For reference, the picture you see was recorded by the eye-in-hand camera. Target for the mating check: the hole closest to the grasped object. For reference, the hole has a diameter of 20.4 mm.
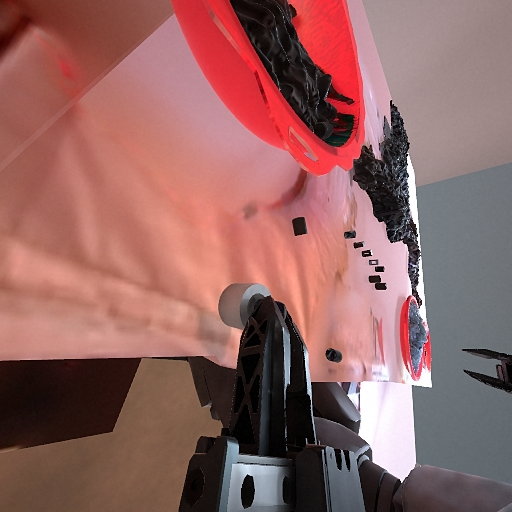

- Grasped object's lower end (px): x=260, y=308
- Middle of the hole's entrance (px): x=257, y=307
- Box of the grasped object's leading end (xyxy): [253, 298, 267, 319]
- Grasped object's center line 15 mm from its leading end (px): x=276, y=312
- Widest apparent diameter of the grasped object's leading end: 21 px
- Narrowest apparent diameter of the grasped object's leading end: 14 px
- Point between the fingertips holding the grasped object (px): x=275, y=302
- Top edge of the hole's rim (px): x=259, y=293
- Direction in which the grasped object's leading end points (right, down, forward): [-0.69, 0.03, 0.72]
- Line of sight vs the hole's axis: 45.3°
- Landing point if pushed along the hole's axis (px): x=259, y=308
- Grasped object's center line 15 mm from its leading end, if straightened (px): x=276, y=310
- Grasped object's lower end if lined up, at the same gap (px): x=258, y=307
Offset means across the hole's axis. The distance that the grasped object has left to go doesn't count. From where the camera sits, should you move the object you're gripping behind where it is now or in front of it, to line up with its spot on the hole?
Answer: In front
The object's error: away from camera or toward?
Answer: Away from the camera.
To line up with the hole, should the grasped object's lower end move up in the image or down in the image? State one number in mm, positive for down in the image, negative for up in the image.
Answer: -0.5
